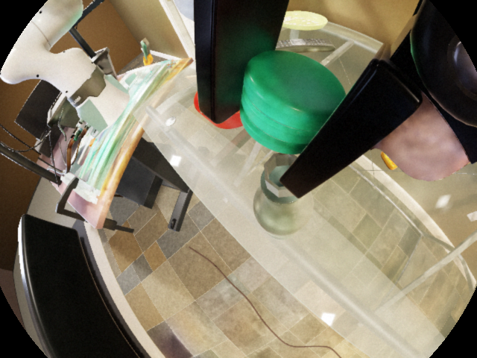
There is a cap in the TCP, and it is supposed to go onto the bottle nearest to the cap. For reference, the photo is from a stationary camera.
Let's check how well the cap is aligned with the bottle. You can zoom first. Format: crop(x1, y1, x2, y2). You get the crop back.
crop(220, 50, 390, 220)
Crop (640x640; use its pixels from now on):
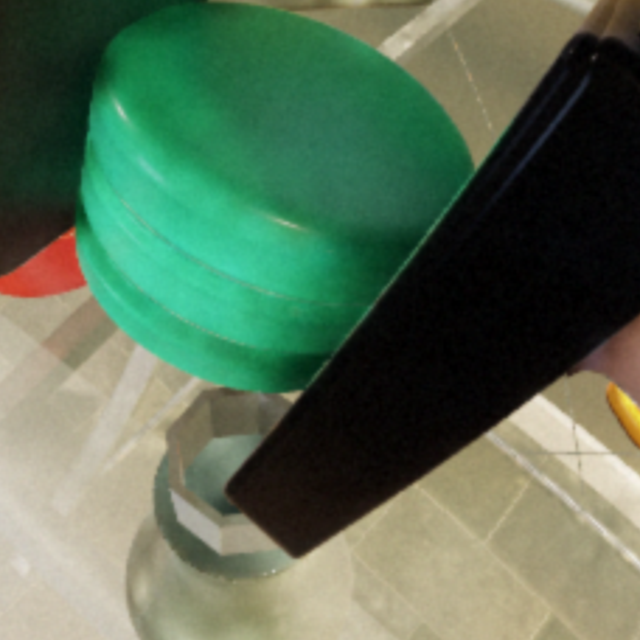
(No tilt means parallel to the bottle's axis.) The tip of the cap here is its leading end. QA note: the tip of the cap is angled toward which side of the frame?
Left
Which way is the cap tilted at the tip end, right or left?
Left
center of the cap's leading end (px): (238,252)
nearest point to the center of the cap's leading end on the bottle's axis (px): (242,253)
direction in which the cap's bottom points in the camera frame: [-0.08, 0.36, 0.93]
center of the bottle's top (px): (243,451)
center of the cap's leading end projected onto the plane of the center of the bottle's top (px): (241,450)
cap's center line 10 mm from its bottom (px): (279,158)
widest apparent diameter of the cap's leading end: 329 px
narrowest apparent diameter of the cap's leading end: 232 px
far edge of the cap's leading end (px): (233,147)
